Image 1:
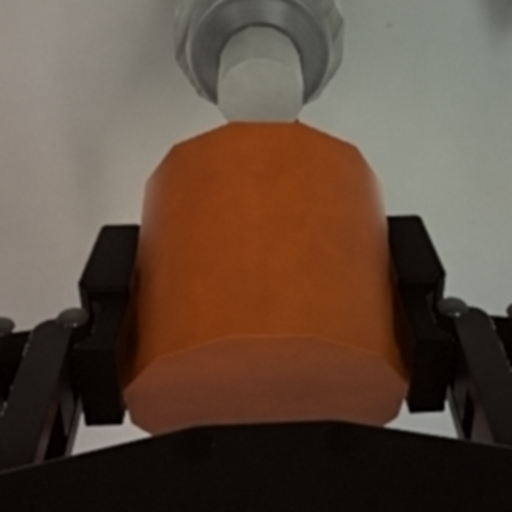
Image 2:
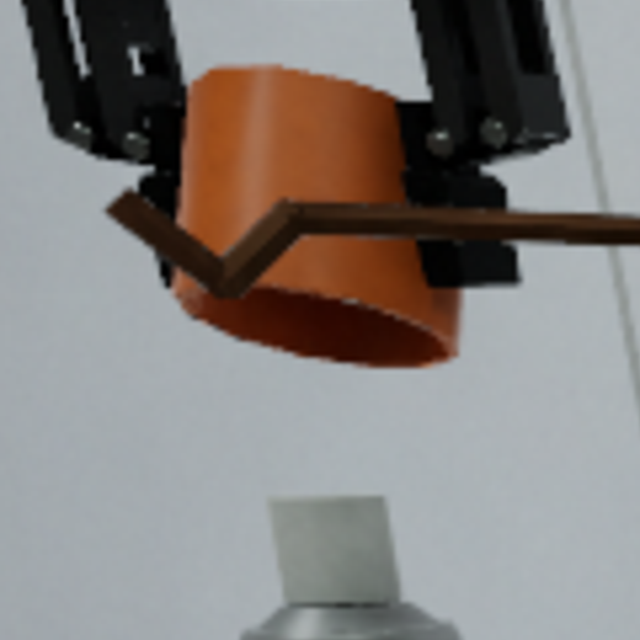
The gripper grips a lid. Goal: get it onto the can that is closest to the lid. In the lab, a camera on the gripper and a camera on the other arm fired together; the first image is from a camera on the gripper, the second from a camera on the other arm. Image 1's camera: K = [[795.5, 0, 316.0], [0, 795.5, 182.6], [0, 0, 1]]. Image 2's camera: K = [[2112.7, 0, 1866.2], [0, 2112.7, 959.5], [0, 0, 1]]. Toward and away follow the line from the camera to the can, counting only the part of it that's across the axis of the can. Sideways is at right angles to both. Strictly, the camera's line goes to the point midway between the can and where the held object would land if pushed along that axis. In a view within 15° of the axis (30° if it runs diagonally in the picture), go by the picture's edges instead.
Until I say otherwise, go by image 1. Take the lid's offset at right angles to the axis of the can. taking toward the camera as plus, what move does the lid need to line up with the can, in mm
+7 mm
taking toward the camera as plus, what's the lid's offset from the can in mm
-7 mm
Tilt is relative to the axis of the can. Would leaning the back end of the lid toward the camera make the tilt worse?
No
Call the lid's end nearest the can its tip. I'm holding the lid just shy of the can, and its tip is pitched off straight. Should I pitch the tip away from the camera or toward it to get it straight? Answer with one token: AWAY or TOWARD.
AWAY
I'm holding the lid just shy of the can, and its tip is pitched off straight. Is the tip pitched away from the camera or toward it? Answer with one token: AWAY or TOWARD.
TOWARD
